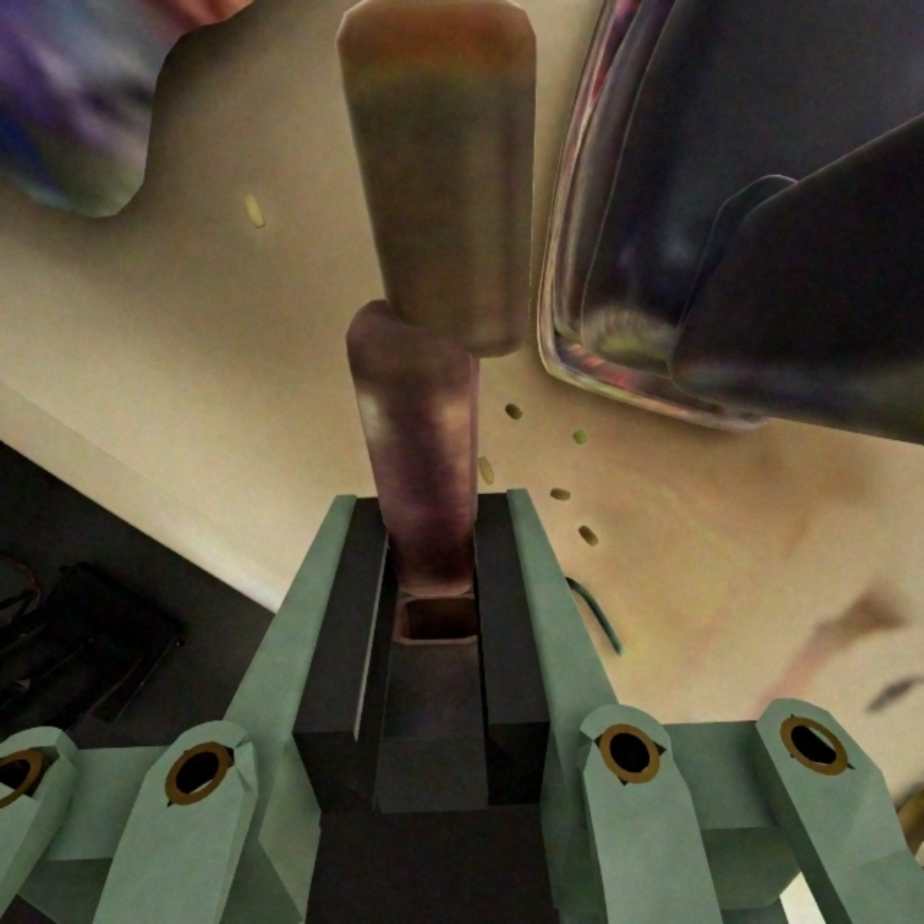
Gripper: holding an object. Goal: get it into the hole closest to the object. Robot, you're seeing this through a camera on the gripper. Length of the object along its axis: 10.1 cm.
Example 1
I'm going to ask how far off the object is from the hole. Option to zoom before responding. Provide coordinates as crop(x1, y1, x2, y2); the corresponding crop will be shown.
crop(220, 290, 660, 730)
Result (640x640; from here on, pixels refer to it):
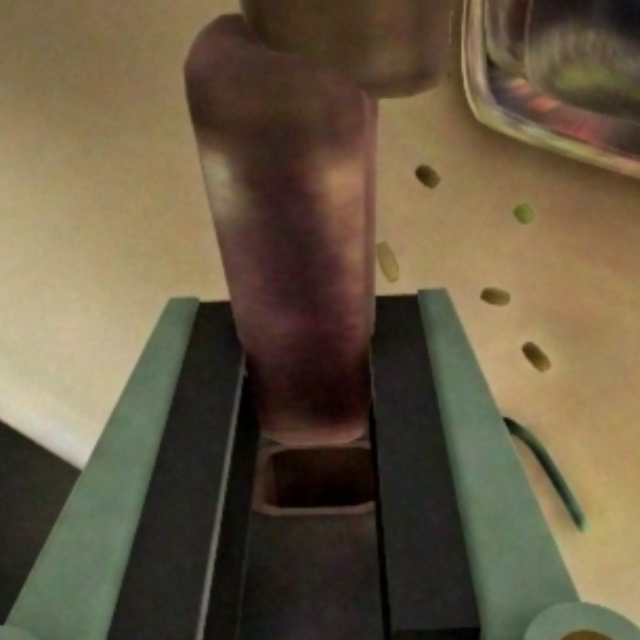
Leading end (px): (320, 426)
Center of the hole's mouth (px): (321, 476)
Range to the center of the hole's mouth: 12.5 cm
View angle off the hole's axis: 33 degrees
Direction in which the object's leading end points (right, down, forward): [0.02, 0.69, 0.73]
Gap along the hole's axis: 11.2 mm
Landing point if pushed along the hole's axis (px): (321, 465)
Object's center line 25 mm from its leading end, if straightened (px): (315, 318)
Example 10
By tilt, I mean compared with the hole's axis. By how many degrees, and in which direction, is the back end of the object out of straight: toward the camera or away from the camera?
8°, toward the camera
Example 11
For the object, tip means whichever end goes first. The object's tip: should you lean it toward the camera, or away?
toward
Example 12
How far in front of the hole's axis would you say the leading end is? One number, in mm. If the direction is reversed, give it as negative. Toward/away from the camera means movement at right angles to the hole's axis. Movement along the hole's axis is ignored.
-2.1
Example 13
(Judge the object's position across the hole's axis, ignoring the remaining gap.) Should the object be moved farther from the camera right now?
No
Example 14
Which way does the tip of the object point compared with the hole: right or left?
Right
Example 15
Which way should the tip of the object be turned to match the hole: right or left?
Left
